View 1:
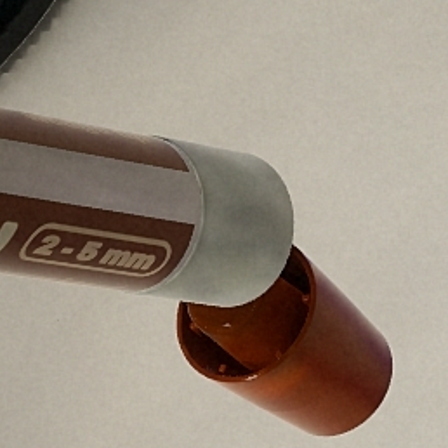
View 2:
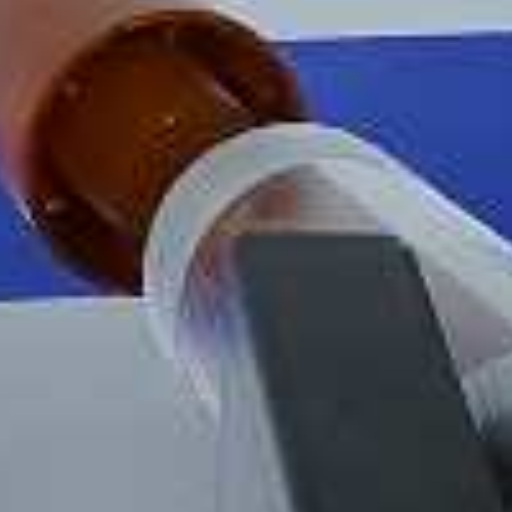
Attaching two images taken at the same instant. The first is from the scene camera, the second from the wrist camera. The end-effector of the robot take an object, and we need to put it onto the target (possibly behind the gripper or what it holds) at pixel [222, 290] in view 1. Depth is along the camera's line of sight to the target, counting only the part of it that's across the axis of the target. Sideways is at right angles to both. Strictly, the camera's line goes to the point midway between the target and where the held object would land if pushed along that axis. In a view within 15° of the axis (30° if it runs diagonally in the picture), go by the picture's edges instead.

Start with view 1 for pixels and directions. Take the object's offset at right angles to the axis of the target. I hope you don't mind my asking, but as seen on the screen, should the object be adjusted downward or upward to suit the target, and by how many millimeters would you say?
Downward, 6 mm
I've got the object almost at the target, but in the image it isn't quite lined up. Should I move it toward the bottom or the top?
bottom
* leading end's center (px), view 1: (233, 229)
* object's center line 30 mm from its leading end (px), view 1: (59, 200)
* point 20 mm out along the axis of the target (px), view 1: (134, 224)
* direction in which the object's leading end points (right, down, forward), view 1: [0.55, 0.09, 0.83]
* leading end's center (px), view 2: (291, 272)
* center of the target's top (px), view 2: (197, 184)
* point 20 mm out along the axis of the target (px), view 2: (317, 300)
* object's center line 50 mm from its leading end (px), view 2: (441, 421)
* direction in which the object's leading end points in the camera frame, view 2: [-0.06, -0.17, 0.98]
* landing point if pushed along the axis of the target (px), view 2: (266, 247)
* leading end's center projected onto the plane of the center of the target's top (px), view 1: (252, 243)
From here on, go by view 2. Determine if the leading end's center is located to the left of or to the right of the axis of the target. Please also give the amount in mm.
right, 4 mm
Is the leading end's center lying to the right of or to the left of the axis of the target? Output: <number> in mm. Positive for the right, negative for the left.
4
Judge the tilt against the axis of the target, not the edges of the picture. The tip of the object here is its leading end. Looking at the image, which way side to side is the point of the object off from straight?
Right
